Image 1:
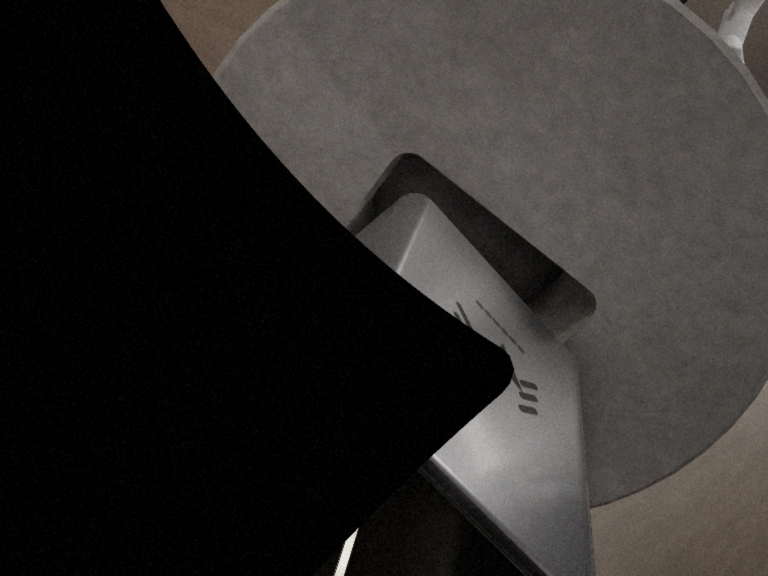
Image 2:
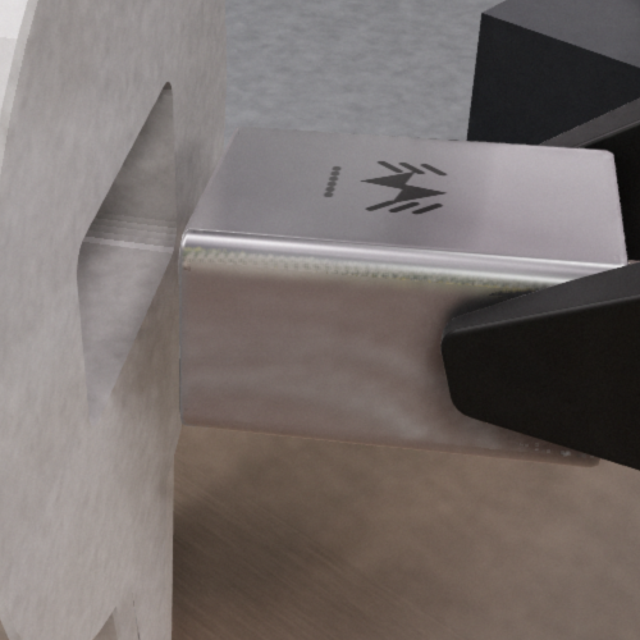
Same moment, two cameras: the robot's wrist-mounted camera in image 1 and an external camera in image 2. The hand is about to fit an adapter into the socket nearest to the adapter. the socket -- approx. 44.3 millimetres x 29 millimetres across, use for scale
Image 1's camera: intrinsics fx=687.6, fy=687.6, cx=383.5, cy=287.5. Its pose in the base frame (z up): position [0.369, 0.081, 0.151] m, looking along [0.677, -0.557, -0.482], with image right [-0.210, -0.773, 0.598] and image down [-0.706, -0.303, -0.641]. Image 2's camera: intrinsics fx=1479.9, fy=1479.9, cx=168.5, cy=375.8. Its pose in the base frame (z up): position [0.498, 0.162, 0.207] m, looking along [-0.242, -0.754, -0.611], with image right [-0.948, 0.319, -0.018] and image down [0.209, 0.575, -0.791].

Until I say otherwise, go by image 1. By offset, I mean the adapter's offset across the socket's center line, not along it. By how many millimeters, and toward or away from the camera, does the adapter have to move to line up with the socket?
3.2 mm toward the camera.

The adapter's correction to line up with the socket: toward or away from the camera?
Toward

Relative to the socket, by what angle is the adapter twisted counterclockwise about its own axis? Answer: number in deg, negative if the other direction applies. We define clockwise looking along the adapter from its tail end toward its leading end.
-11

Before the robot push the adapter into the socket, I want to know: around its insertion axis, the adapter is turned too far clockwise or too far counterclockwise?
Too far clockwise

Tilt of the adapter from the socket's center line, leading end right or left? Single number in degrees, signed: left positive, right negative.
3

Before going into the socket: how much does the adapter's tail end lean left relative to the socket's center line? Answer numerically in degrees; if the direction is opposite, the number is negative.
-3

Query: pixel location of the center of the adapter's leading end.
[442, 322]

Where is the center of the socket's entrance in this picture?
[454, 281]

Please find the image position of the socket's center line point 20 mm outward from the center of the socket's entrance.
[434, 334]

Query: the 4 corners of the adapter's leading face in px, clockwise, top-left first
[303, 279], [417, 181], [586, 367], [463, 441]

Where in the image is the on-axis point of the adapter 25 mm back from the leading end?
[420, 409]

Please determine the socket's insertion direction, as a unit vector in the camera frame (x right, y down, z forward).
[0.25, -0.42, 0.87]

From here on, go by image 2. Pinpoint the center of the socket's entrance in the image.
[132, 248]

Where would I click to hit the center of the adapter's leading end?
[208, 268]

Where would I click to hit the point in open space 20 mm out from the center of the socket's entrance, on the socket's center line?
[279, 267]

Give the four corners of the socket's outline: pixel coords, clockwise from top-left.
[171, 71], [177, 243], [90, 438], [74, 255]

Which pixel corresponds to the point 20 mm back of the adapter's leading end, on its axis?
[357, 280]

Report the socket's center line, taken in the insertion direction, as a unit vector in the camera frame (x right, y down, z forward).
[-0.97, -0.14, 0.21]

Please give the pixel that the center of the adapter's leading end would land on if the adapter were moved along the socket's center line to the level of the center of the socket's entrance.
[136, 258]

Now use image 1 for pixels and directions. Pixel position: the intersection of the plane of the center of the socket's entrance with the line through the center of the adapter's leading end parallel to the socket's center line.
[452, 297]

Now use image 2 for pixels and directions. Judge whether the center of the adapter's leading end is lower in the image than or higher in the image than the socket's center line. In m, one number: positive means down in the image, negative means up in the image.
0.0013
